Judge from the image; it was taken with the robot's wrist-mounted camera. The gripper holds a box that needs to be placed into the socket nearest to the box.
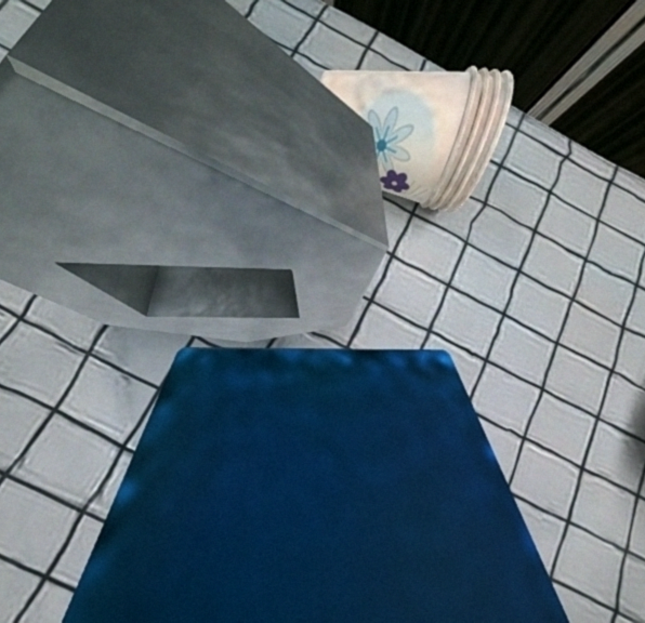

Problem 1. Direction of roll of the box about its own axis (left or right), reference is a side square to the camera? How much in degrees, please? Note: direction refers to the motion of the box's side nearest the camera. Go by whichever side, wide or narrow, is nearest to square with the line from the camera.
4 degrees right

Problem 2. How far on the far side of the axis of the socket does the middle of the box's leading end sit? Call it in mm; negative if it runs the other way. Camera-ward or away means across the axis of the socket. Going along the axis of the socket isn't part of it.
-14.5

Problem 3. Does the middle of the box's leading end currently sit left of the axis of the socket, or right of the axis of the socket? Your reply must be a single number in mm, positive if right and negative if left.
+31.2

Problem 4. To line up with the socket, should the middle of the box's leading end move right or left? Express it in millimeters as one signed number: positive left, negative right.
+31.2

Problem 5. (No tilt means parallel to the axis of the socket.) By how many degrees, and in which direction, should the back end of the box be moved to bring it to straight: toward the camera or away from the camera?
21°, away from the camera

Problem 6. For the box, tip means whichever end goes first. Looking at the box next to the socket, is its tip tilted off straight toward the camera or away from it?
Its tip is tilted off away from the camera.

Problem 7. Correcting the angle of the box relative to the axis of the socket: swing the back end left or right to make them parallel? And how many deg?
4 degrees right

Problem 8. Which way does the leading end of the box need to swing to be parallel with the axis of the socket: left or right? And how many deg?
4 degrees left

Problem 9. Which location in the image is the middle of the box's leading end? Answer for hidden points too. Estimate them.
[319, 384]

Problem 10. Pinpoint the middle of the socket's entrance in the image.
[208, 297]

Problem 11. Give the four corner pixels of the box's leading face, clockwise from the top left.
[179, 343], [451, 344], [401, 409], [221, 413]

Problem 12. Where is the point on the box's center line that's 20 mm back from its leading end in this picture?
[321, 480]

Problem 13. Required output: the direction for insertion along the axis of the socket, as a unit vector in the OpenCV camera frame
[-0.03, -0.93, 0.37]

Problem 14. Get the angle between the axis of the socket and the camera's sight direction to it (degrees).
67

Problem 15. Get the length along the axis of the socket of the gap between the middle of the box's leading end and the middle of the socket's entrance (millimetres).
27.2

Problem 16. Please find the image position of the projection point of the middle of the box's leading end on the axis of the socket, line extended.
[192, 390]

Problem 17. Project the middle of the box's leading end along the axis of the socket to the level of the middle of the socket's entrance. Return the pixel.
[318, 287]

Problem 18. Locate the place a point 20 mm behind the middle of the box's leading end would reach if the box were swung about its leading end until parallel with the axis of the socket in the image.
[319, 478]

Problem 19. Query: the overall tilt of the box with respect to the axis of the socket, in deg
21
